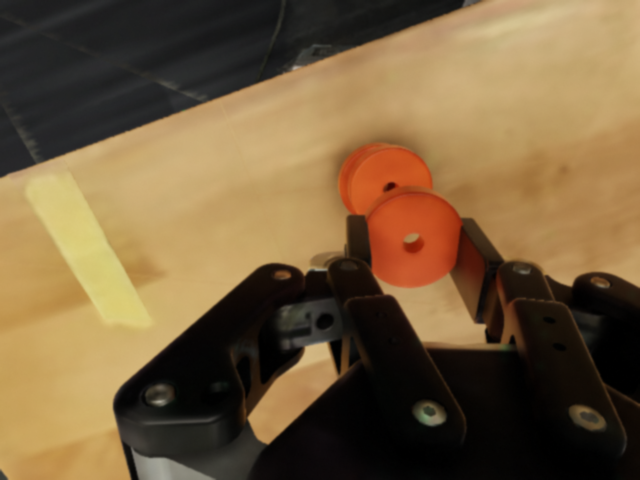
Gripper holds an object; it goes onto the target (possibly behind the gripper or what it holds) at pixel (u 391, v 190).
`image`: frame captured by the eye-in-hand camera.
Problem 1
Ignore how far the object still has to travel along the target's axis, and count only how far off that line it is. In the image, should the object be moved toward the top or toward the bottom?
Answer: Top
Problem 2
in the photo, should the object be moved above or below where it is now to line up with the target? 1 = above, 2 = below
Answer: 1
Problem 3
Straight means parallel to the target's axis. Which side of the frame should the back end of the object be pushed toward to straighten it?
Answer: Right
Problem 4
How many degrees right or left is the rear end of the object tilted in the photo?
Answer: 5° left.
